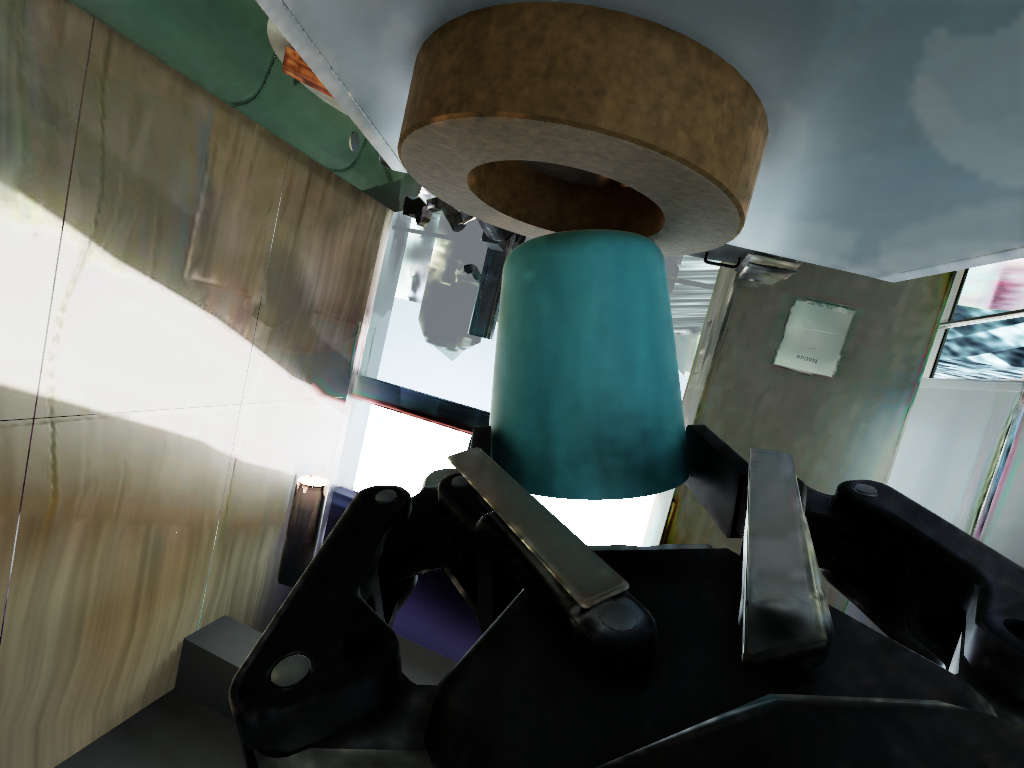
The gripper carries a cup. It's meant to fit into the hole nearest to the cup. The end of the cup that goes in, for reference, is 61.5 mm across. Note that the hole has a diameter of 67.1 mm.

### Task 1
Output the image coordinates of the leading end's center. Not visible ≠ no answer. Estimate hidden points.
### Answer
(581, 242)
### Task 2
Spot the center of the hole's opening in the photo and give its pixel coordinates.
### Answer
(564, 207)
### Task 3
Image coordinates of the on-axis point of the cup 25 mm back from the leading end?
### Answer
(582, 311)
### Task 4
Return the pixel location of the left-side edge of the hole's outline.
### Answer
(467, 185)
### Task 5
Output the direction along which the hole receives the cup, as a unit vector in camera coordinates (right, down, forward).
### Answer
[0.23, -0.97, -0.09]
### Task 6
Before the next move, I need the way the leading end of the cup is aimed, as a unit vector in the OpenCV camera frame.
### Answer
[-0.03, -1.00, -0.09]
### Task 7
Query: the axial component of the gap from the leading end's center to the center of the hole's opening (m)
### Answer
0.0066
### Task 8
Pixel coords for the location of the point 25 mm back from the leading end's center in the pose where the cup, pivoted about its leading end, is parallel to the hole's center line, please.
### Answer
(564, 309)
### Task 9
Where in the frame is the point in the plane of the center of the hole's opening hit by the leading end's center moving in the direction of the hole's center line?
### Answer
(585, 224)
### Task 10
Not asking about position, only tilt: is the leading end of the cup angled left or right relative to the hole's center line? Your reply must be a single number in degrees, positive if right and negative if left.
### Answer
-15.0
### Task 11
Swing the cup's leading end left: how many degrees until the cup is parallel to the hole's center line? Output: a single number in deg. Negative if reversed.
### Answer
-15.0
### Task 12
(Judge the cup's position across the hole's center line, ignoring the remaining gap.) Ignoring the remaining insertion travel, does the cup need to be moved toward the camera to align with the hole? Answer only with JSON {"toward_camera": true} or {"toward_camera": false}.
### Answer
{"toward_camera": true}
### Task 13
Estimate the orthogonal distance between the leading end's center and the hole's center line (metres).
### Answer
0.0170
